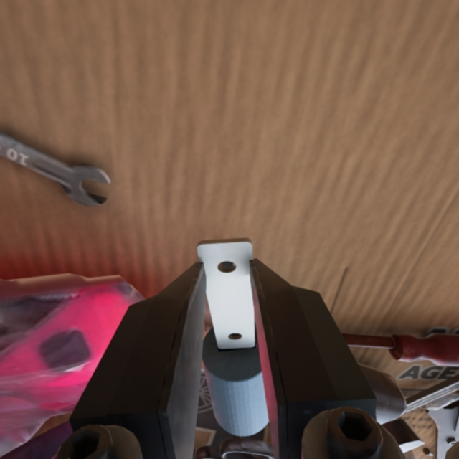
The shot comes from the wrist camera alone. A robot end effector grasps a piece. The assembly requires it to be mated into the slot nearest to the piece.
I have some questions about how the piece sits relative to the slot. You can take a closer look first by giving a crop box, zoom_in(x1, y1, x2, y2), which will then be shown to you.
zoom_in(140, 230, 300, 390)
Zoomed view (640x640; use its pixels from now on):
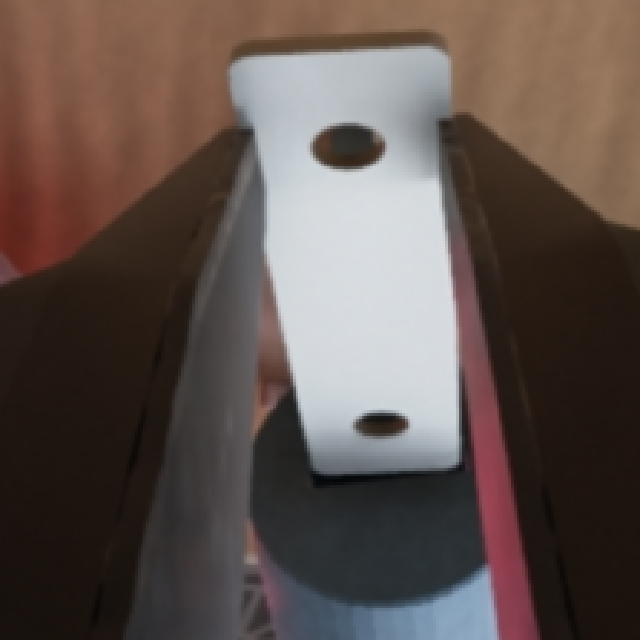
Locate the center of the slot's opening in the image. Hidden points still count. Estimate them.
(387, 465)
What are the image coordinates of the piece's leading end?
(386, 464)
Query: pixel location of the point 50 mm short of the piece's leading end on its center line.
(353, 193)
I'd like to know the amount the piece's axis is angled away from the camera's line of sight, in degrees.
25°
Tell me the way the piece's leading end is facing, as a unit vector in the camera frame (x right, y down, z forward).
[0.07, 0.70, 0.71]
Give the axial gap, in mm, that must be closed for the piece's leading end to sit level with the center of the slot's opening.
4.0 mm
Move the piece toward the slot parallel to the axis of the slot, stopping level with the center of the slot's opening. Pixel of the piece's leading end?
(389, 486)
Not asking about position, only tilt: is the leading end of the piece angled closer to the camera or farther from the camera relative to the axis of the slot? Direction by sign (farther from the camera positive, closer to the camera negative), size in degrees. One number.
11
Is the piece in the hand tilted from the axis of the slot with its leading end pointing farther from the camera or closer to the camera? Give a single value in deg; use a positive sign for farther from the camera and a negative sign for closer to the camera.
11
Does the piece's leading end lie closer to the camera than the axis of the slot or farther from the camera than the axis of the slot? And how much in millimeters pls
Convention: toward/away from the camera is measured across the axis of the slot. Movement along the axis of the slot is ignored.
closer, 2.7 mm
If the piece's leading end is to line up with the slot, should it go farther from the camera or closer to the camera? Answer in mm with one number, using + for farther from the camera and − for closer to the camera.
2.7
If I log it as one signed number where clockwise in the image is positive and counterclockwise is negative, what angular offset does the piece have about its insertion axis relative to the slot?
4°
